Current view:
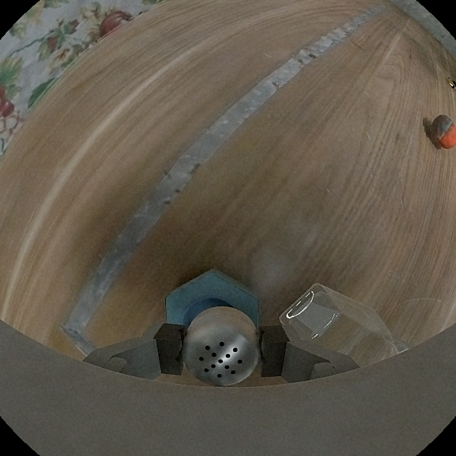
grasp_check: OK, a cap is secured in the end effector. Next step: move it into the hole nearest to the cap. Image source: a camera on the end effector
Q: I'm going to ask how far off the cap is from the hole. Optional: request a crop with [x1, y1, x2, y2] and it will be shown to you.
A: [150, 270, 280, 400]
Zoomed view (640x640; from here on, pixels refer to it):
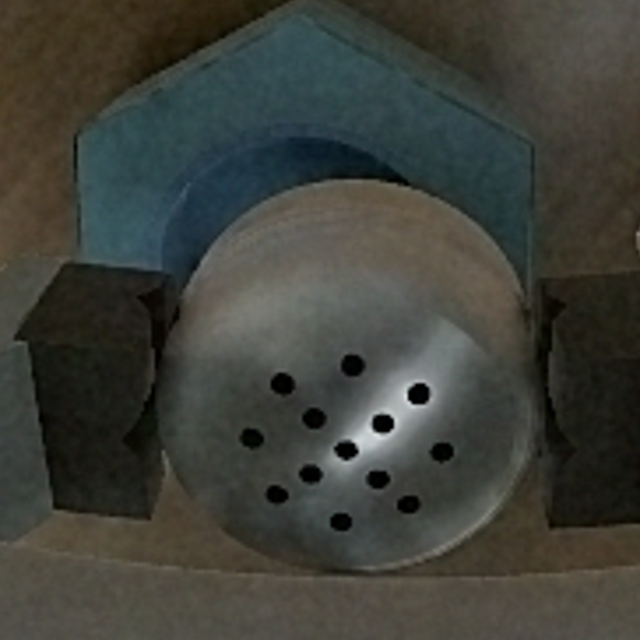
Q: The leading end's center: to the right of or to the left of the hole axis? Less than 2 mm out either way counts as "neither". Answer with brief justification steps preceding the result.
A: Leading end at (355, 341), hole at (301, 270)
Gap along the axis ≈ 24.7 mm
Pushed straight in, it lands at (359, 251)
Its miss has a component of 55.6 px to the right
Scale that way ≈ 8.52 px/mm
Offset = 55.6 / 8.52 = 6.5 mm
Answer: right
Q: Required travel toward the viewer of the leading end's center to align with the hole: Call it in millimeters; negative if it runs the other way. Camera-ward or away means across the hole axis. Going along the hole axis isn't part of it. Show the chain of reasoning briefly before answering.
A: Leading end at (355, 341), hole at (301, 270)
Gap along the axis ≈ 24.7 mm
Pushed straight in, it lands at (359, 251)
Its miss has a component of 25.5 px toward the viewer
Scale that way ≈ 7.64 px/mm
Offset = 25.5 / 7.64 = 3.3 mm
Answer: -3.3
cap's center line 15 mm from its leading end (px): (350, 408)
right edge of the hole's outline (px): (443, 285)
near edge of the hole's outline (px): (317, 137)
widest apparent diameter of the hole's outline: 285 px
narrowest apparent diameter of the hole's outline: 252 px
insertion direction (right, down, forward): [-0.01, 0.09, 1.00]
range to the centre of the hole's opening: 12.3 cm
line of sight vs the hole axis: 22°
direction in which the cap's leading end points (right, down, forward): [0.00, 0.16, 0.99]
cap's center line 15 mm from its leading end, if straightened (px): (352, 418)
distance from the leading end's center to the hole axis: 7.3 mm
